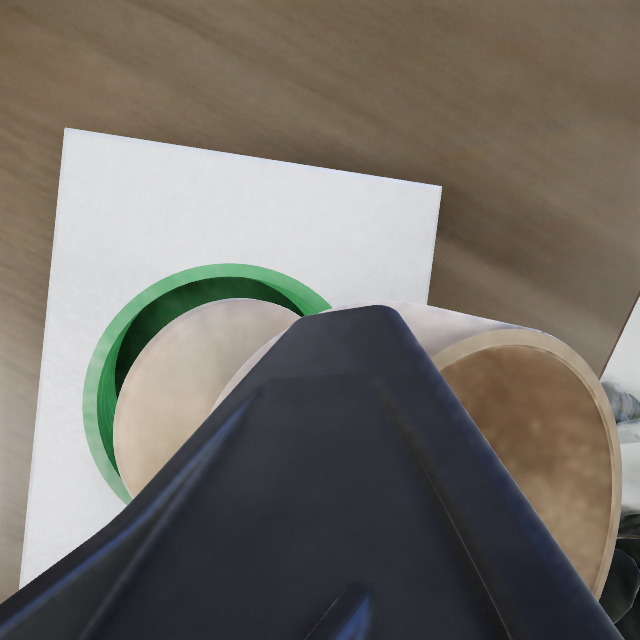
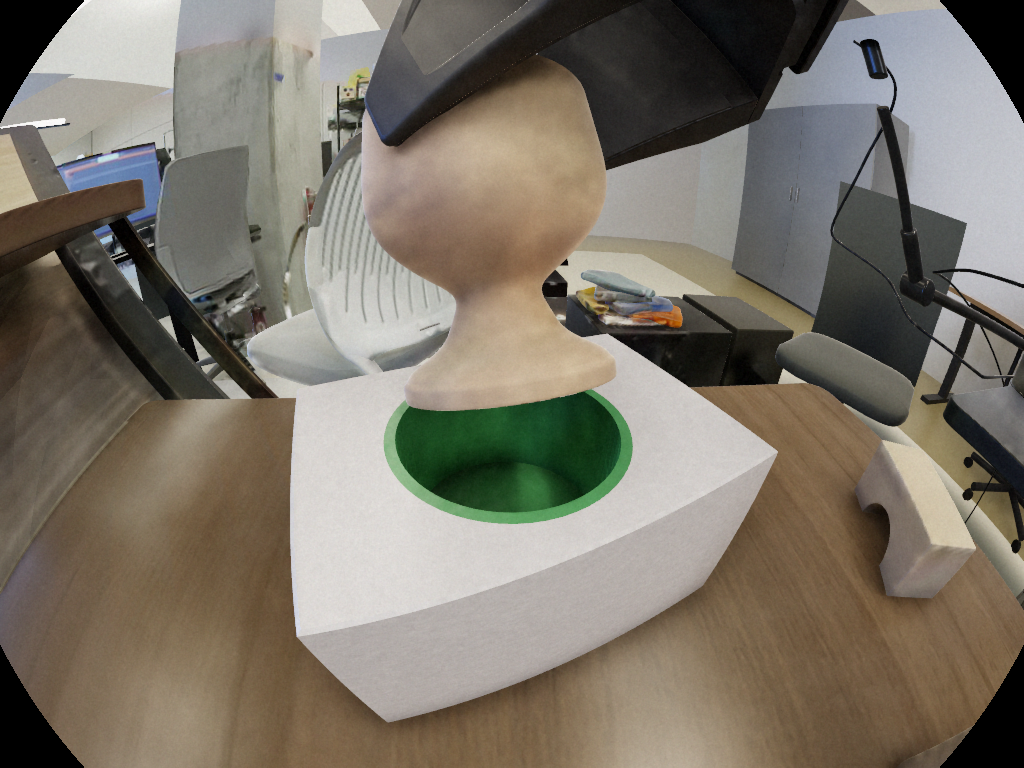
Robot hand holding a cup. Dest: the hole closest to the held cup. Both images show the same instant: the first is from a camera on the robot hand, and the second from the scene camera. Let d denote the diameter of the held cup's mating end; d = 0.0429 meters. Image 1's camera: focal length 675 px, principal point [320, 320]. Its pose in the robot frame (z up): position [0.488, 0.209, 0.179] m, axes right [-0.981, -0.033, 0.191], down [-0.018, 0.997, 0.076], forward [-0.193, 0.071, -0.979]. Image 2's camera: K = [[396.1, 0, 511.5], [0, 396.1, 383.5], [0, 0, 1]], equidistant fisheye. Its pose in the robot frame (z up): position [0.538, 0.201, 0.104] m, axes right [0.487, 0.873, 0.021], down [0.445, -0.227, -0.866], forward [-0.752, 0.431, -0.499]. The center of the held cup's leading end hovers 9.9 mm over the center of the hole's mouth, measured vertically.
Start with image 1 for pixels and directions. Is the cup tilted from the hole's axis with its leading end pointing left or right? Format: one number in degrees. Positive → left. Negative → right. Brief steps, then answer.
Leading end at [232, 417]
10 mm back along its center line: [261, 432]
If it were straight, that would be at [236, 431]
The difference has a component of 25.3 px right
At about 6.38 px/mm, that's 25.3 / 6.38 = 4.0 mm
Its rear end leans asin(4.0 / 10) = 24° that way, so its leading end points left
Answer: +24
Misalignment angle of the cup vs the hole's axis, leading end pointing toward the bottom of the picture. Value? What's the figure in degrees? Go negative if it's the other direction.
-3
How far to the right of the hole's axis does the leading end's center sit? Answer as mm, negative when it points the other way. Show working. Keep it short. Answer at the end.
Leading end at [232, 417], hole at [231, 404]
Gap along the axis ≈ 9.9 mm
Pushed straight in, it lands at [229, 405]
Its miss has a component of 1.8 px left
Scale that way ≈ 5.45 px/mm
Offset = 1.8 / 5.45 = 0.3 mm
Answer: -0.3
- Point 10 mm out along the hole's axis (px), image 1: [234, 415]
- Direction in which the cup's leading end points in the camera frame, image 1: [-0.56, -0.12, 0.82]
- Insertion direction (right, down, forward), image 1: [-0.19, -0.08, 0.98]
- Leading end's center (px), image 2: [511, 386]
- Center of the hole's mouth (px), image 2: [508, 426]
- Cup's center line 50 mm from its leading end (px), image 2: [477, 144]
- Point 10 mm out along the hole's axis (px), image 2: [509, 385]
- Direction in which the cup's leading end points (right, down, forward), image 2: [0.13, 0.98, 0.14]
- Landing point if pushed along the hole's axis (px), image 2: [510, 427]
